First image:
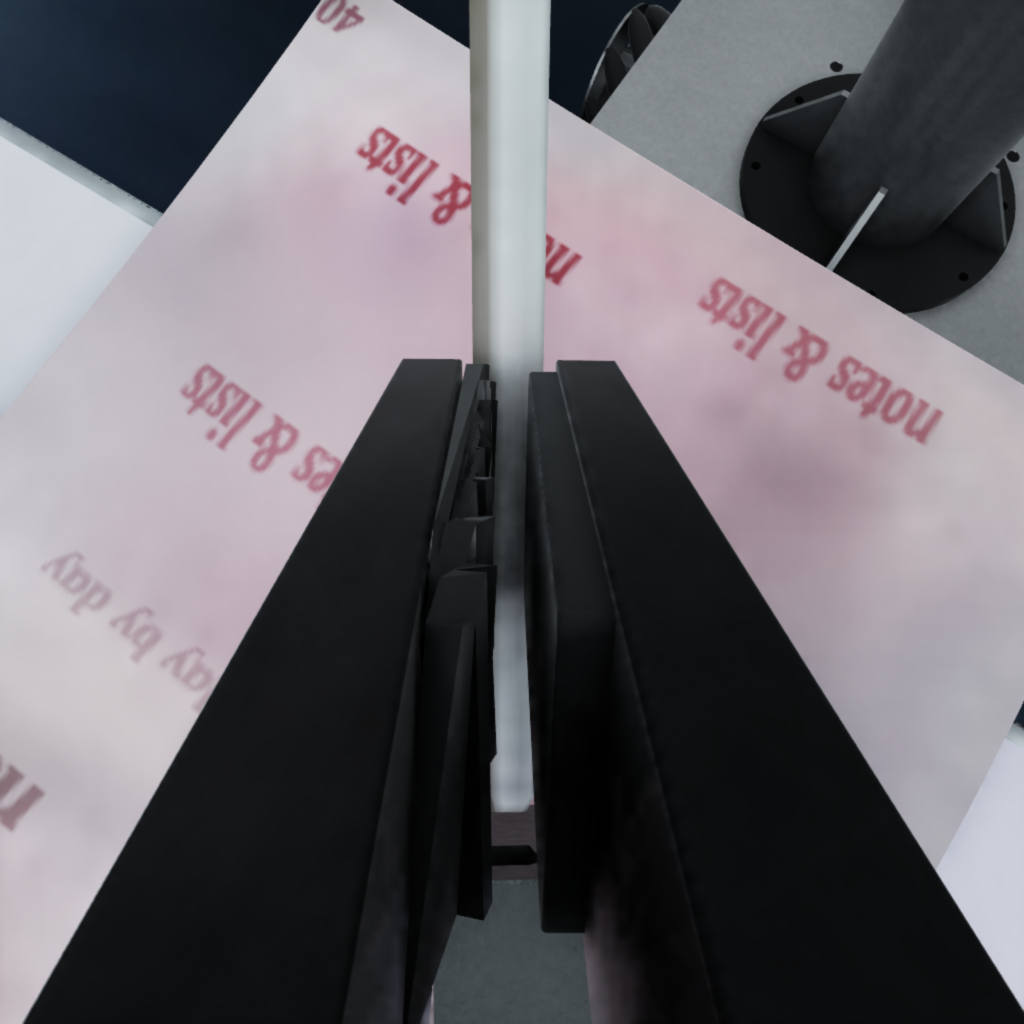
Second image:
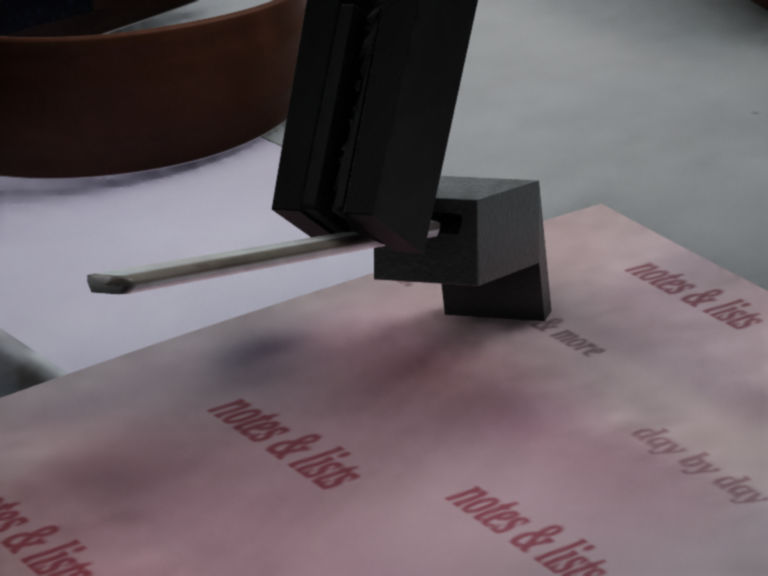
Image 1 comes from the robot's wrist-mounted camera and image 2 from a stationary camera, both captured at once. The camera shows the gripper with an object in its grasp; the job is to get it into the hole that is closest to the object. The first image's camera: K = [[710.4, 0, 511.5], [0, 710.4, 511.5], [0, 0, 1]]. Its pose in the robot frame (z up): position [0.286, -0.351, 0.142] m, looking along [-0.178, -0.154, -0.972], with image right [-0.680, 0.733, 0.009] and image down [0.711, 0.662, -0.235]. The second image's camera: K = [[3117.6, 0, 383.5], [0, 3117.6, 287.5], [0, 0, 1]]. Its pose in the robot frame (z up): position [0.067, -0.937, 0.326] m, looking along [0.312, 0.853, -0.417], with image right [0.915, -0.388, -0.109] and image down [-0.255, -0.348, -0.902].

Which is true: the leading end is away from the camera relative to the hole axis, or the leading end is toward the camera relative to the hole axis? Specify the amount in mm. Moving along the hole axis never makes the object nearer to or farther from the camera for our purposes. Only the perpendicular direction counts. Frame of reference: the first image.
0 mm
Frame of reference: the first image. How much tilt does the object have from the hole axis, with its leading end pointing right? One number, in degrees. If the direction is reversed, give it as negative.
-1
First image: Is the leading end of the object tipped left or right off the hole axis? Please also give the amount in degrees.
1 degree left
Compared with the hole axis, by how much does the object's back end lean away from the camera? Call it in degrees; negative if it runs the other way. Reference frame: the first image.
-3
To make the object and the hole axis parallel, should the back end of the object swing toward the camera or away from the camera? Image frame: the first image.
away
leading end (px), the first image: (505, 805)
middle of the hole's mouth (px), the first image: (500, 855)
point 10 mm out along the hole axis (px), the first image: (500, 778)
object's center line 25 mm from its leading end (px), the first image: (506, 613)
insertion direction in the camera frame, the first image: [0.01, 1.00, 0.05]
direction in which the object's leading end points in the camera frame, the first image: [-0.01, 0.99, 0.11]
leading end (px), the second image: (429, 227)
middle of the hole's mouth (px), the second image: (443, 223)
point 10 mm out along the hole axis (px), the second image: (425, 228)
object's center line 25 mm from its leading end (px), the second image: (381, 235)
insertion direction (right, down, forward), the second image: [0.41, -0.15, 0.90]
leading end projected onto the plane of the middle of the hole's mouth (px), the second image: (440, 223)
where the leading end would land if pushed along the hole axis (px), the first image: (506, 854)
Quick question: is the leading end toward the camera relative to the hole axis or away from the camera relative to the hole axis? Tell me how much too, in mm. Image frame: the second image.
1 mm away
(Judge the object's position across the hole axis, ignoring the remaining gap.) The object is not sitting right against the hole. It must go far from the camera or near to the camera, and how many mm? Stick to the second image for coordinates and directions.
Near to the camera, by 1 mm.
